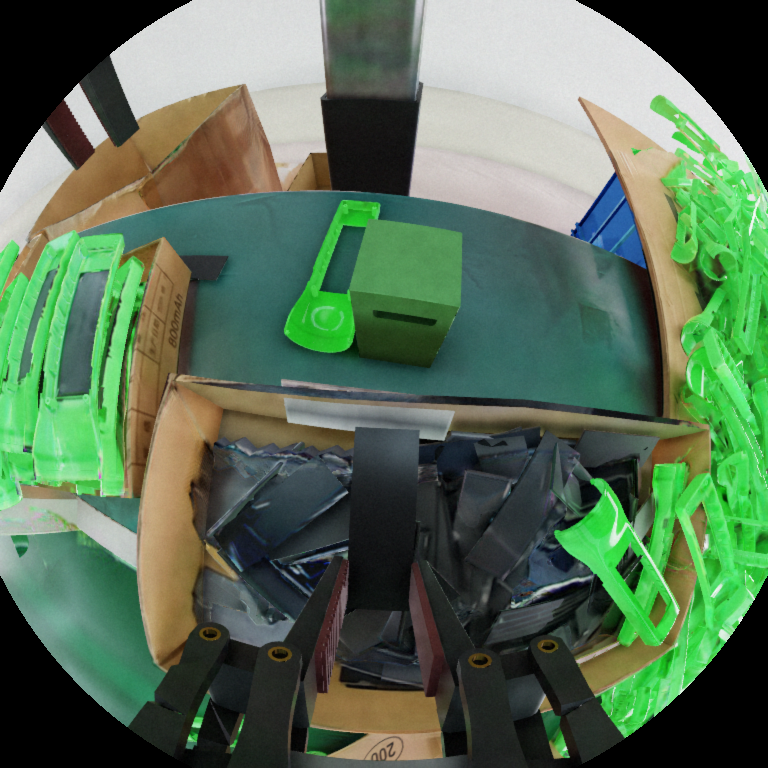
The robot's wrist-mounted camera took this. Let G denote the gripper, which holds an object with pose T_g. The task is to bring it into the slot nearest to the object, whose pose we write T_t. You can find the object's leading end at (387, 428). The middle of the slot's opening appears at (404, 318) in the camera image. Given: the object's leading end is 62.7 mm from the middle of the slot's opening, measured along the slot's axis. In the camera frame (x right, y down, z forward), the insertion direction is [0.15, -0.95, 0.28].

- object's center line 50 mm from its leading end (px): (382, 531)
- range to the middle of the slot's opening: 16.7 cm
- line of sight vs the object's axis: 83°
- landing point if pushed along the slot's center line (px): (404, 315)
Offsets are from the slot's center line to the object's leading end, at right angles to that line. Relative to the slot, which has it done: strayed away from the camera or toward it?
toward
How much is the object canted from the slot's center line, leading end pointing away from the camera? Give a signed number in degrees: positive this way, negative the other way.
-1
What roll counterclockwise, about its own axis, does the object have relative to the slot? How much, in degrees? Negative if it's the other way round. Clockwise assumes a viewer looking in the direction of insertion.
2
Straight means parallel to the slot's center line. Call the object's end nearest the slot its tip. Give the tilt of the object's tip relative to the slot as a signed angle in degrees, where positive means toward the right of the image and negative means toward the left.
-6°
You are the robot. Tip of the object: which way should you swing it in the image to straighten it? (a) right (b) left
a
